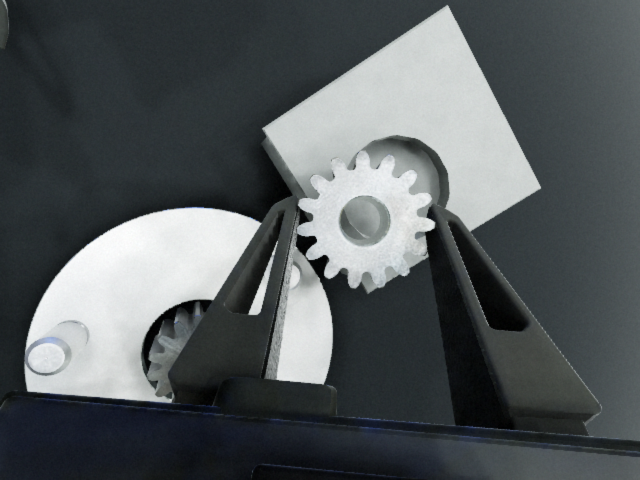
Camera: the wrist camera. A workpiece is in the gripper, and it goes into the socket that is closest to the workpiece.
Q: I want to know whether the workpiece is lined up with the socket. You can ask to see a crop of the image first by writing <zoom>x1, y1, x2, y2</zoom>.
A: <zoom>190, 0, 540, 350</zoom>
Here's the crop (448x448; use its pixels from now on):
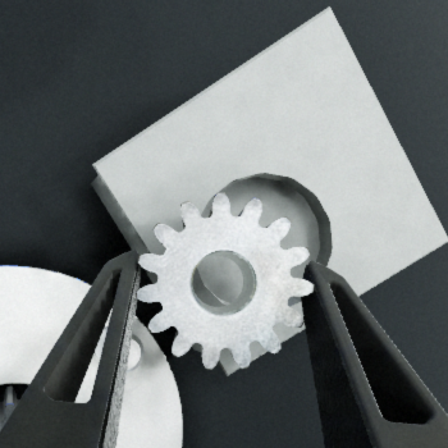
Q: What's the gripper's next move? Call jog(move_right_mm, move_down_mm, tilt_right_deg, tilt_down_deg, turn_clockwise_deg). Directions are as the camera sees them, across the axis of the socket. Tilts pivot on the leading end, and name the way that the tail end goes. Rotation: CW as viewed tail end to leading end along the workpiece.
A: jog(16.9, -9.7, 5, 6, 0)
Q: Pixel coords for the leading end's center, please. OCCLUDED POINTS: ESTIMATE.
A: (217, 281)
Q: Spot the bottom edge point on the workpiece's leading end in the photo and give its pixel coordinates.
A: (216, 353)
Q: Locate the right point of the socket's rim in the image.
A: (332, 245)
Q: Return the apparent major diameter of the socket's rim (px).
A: 142 px
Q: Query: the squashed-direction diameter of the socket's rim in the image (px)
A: 136 px
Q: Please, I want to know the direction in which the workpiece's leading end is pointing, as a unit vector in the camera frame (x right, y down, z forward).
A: [0.06, -0.07, 1.00]
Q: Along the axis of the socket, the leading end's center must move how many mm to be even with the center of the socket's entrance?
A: Hard to tell from nearly end-on: about 6 to 23 mm. A side view would help.
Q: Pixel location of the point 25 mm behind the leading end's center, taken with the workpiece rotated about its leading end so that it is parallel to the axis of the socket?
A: (231, 294)
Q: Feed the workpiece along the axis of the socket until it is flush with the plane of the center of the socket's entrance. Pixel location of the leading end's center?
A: (210, 275)
